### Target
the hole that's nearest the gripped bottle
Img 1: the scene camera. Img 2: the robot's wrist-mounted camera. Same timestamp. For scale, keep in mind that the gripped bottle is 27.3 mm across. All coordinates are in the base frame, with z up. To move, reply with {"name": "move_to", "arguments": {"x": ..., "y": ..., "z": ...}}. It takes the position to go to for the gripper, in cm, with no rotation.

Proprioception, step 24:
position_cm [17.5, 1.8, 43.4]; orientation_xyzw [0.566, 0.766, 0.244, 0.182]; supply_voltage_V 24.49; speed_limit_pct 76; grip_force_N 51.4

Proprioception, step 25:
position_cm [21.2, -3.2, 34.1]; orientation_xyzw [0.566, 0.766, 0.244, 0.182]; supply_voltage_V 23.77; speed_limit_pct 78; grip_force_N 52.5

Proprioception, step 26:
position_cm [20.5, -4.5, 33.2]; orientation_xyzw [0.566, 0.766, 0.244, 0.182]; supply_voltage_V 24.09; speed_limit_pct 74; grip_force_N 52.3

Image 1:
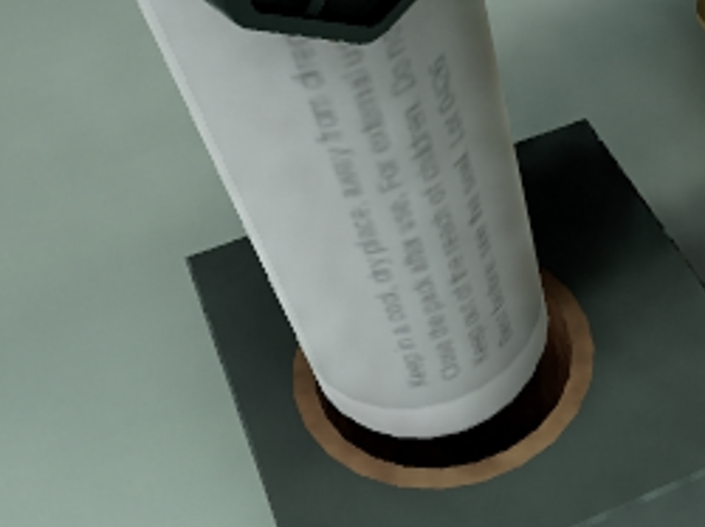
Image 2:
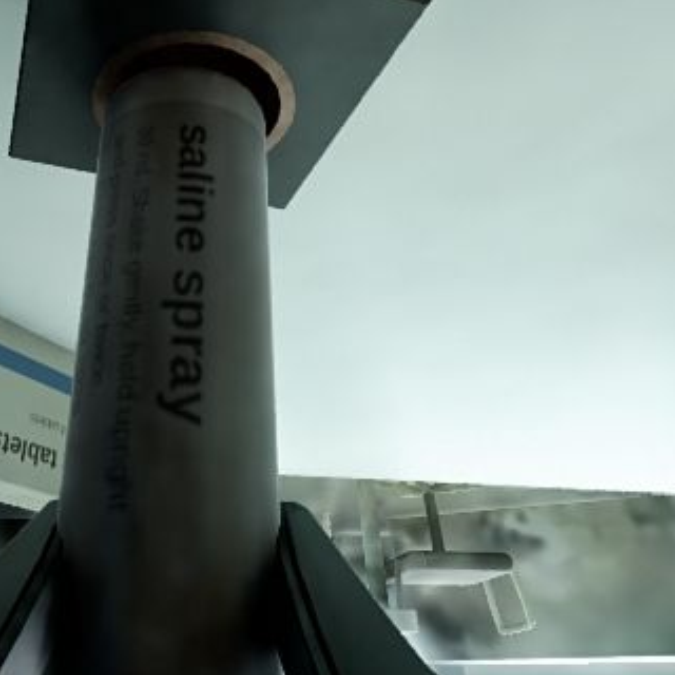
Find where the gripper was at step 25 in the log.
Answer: [21.2, -3.2, 34.1]
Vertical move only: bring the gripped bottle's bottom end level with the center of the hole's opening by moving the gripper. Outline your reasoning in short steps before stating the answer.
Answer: Now at [20.5, -4.5, 33.2]
Move by [0.0, 0.0, -0.1]
x: 20.5 + 0.0 = 20.5
y: -4.5 + 0.0 = -4.5
z: 33.2 - 0.1 = 33.1
=> {"name": "move_to", "arguments": {"x": 20.5, "y": -4.5, "z": 33.1}}
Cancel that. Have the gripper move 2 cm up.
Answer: {"name": "move_to", "arguments": {"x": 20.5, "y": -4.5, "z": 35.2}}
